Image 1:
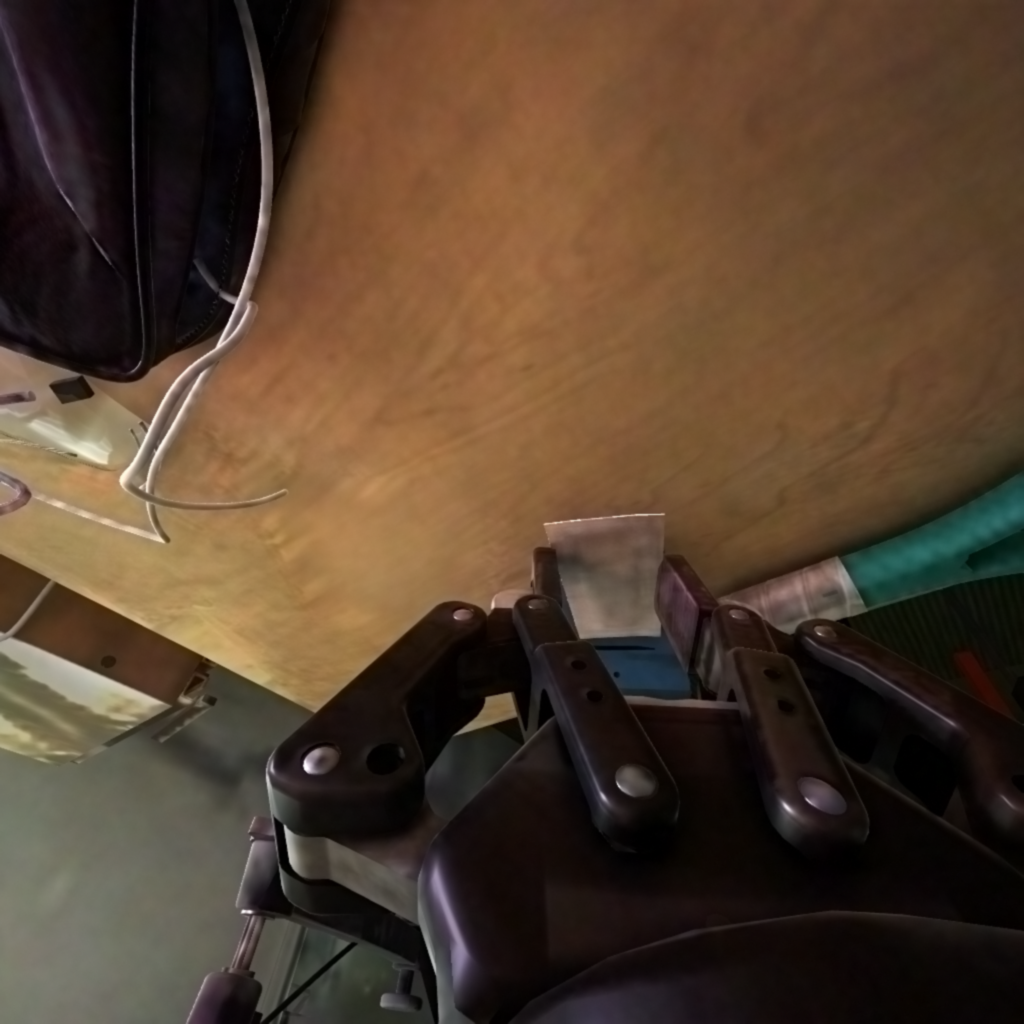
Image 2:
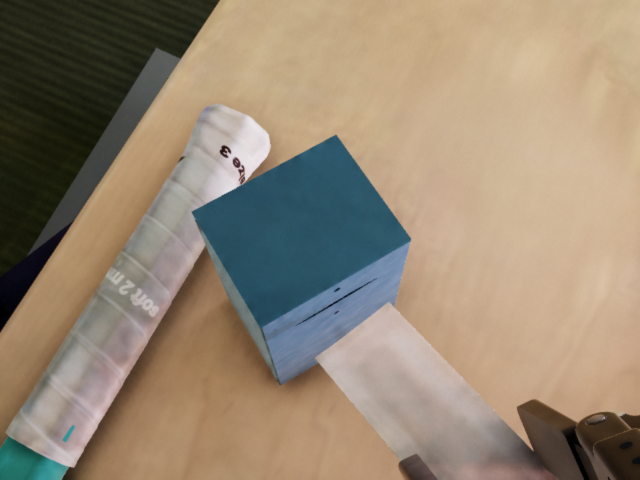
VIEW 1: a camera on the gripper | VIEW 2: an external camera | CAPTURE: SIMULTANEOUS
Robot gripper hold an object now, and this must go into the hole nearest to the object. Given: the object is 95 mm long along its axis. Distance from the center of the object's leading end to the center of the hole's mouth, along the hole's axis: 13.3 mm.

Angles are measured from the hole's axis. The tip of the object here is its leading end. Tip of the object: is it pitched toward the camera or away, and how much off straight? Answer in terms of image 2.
Away, 11.9°

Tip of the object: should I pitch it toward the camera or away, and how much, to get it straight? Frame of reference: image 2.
Toward, 11.9°

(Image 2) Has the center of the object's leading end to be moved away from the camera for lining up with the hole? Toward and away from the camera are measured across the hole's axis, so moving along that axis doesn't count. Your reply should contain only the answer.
yes

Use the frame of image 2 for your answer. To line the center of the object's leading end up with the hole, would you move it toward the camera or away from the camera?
away

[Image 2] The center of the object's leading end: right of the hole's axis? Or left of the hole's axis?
left

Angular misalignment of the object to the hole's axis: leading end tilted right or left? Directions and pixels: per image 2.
left

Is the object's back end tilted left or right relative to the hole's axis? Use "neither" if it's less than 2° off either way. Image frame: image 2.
right
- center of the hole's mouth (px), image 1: [614, 648]
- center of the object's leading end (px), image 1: [619, 636]
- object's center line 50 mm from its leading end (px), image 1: [612, 587]
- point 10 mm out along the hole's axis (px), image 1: [615, 635]
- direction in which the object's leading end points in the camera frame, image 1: [0.23, 0.57, 0.79]
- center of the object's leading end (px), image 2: [352, 329]
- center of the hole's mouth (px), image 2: [336, 301]
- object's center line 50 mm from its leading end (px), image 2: [442, 430]
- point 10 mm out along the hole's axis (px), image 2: [350, 323]
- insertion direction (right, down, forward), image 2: [-0.52, -0.78, 0.34]
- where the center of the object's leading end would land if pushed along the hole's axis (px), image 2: [333, 301]
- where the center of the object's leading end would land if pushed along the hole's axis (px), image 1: [618, 653]

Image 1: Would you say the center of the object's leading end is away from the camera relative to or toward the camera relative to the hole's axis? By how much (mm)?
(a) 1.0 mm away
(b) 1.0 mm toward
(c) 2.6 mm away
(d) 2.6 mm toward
d

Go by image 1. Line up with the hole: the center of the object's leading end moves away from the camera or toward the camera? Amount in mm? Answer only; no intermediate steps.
away, 2.6 mm
